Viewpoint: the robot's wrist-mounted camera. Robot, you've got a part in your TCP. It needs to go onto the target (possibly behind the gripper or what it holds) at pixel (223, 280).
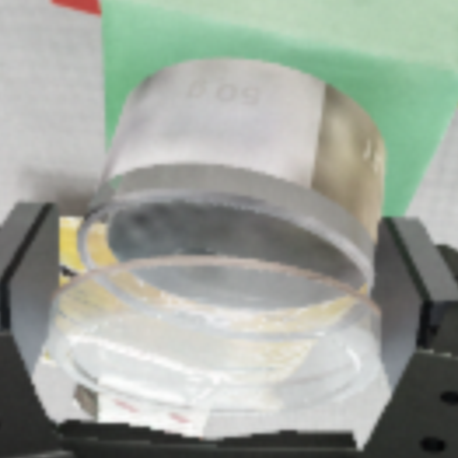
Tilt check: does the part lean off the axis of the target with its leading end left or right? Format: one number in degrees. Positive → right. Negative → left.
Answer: -8
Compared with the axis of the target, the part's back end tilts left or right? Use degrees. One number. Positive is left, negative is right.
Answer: -8
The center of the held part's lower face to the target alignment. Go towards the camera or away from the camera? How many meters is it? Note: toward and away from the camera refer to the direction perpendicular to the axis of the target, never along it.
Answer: 0.0002 m away
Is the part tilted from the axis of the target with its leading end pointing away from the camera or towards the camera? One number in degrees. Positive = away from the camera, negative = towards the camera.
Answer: -1
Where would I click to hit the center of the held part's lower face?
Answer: [216, 330]
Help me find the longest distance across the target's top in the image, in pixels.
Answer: 308
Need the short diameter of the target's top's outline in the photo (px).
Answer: 137
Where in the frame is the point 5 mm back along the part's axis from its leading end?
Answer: [214, 355]
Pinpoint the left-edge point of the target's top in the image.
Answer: [73, 247]
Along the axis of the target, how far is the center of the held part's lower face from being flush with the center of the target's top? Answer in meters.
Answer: 0.0107 m
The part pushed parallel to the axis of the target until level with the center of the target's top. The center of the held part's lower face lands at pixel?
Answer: [226, 280]
